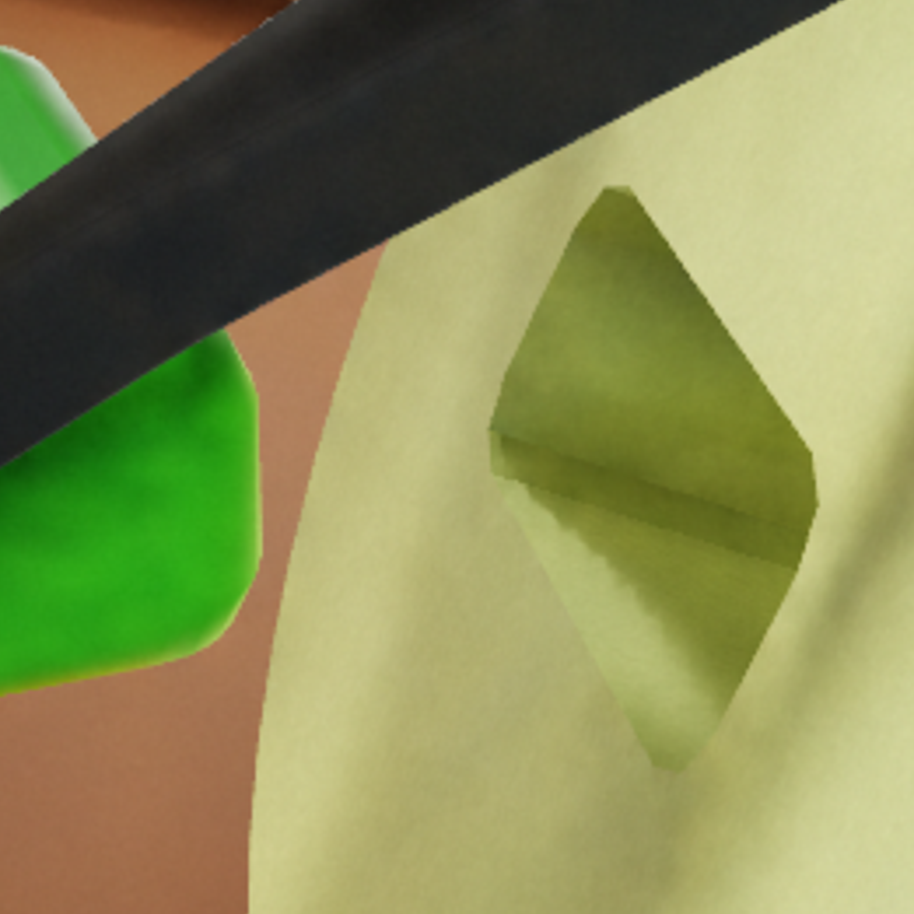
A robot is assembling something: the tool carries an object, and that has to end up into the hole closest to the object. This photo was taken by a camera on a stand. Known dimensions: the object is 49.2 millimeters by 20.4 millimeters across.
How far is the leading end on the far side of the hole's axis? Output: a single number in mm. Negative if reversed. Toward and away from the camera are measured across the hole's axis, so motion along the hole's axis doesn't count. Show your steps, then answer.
Leading end at (162, 317), hole at (641, 463)
Gap along the axis ≈ 33.4 mm
Pushed straight in, it lands at (647, 475)
Its miss has a component of 9.7 px to the near side
Scale that way ≈ 6.55 px/mm
Offset = 9.7 / 6.55 = 1.5 mm
=> -1.5
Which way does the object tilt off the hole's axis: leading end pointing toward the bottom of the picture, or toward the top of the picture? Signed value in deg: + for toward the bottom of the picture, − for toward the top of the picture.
-27
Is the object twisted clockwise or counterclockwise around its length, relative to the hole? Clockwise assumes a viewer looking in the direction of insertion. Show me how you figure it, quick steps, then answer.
Across its leading end, its midline runs from (157, 188) to (166, 443)
Matched to the hole, that would run from (155, 185) to (169, 446)
So it's rolled about 3° clockwise
=> clockwise
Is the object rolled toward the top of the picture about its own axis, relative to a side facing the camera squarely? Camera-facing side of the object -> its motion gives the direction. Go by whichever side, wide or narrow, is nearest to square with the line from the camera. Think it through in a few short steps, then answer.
Across its leading end, its midline runs from (157, 188) to (166, 443)
Square to the camera, that would run from (135, 173) to (188, 461)
So it's rolled about 30° toward the bottom of the picture
=> no
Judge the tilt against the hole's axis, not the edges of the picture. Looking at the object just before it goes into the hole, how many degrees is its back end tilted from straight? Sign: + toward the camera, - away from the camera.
-2°
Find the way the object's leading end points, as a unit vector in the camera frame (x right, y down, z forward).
[0.90, -0.19, 0.39]
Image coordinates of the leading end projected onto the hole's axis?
(157, 306)
